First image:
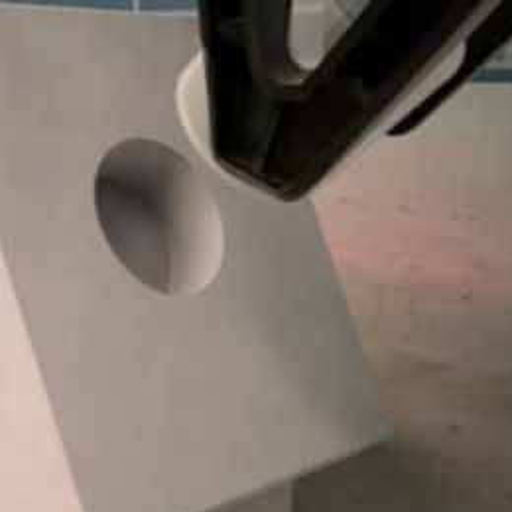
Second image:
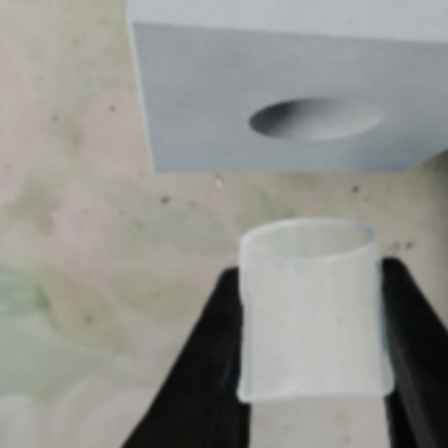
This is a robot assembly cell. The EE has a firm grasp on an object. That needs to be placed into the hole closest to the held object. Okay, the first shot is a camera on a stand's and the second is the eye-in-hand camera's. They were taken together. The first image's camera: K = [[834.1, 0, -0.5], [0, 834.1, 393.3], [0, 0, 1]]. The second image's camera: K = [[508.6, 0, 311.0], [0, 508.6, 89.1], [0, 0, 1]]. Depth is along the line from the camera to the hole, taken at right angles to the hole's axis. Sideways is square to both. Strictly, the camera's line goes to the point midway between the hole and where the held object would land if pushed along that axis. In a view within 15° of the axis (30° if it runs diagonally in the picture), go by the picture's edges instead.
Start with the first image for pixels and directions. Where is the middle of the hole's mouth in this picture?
[161, 215]
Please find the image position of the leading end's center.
[250, 130]
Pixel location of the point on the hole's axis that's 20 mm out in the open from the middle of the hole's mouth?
[251, 161]
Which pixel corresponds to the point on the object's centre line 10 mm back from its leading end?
[299, 81]
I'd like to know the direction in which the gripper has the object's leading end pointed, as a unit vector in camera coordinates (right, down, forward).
[-0.39, 0.39, 0.83]
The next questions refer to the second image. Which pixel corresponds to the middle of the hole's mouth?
[316, 121]
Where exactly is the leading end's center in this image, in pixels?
[309, 239]
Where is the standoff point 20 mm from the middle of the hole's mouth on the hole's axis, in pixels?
[322, 217]
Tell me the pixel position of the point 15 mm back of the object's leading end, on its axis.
[313, 327]
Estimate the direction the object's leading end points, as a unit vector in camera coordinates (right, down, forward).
[-0.05, -0.84, 0.55]
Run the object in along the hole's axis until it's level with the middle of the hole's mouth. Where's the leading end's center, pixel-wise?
[302, 116]
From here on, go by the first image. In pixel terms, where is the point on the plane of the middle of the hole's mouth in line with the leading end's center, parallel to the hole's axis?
[141, 201]
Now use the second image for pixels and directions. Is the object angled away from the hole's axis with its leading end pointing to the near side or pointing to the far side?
far side
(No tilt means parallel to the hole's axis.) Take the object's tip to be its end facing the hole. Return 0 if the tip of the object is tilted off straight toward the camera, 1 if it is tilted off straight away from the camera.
1
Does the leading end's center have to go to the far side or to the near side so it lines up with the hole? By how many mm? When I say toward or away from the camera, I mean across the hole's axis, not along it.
3.7 mm to the far side
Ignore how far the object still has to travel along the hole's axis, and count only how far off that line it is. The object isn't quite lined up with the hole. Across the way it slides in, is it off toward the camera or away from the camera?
toward
